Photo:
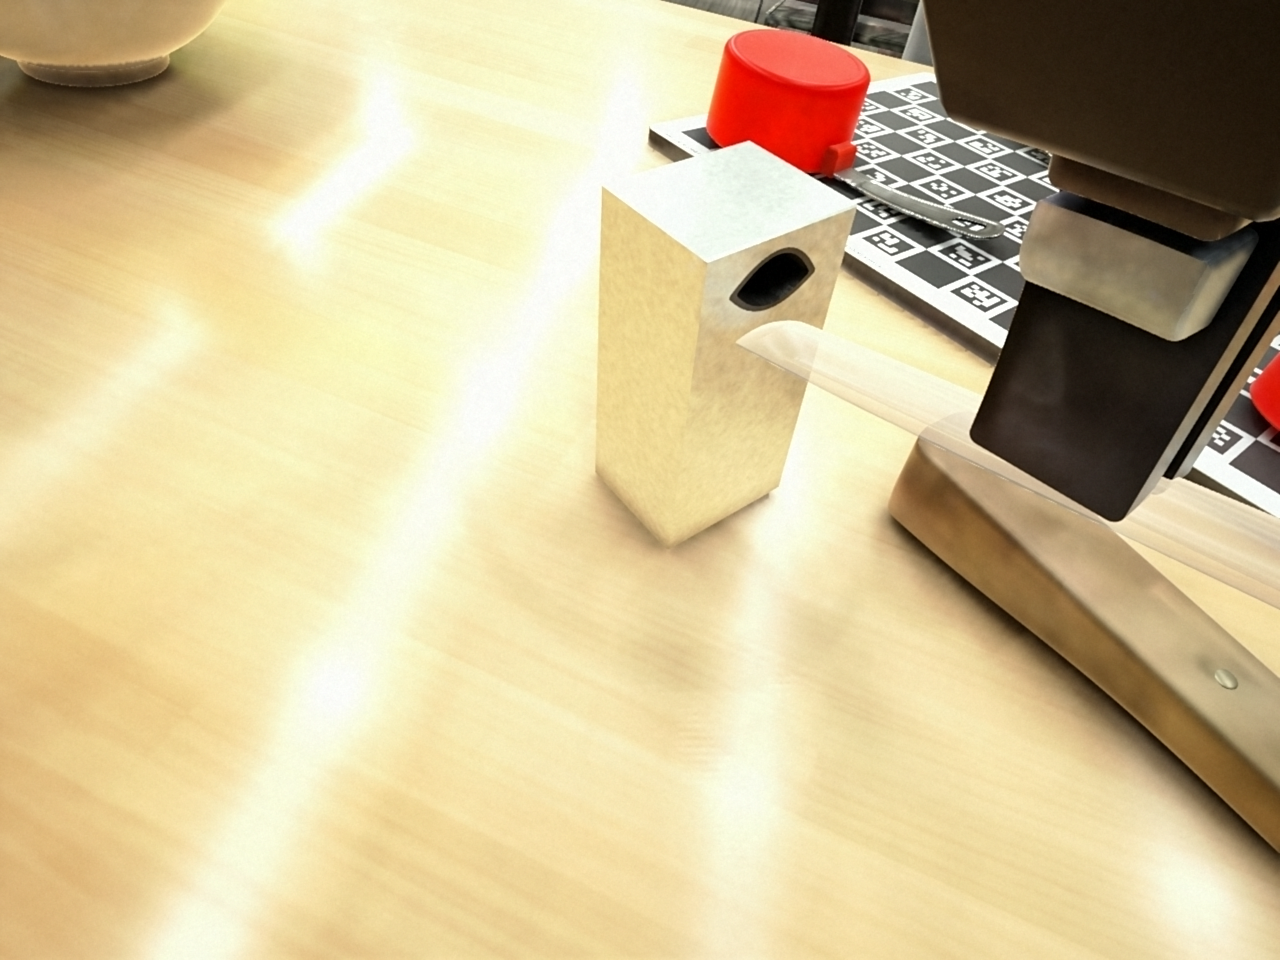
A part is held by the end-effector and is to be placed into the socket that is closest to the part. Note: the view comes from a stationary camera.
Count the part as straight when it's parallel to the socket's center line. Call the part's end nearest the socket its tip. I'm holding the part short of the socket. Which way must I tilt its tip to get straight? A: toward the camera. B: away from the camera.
A

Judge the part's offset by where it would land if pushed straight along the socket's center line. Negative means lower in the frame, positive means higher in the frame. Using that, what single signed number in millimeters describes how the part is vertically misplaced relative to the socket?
-8.5 mm

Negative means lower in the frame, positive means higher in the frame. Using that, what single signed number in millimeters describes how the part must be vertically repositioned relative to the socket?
+8.5 mm

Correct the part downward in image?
No

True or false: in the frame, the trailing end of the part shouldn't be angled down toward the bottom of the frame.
False

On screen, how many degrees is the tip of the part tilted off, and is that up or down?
10°, down

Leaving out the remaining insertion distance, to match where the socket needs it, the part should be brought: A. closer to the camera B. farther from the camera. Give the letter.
A
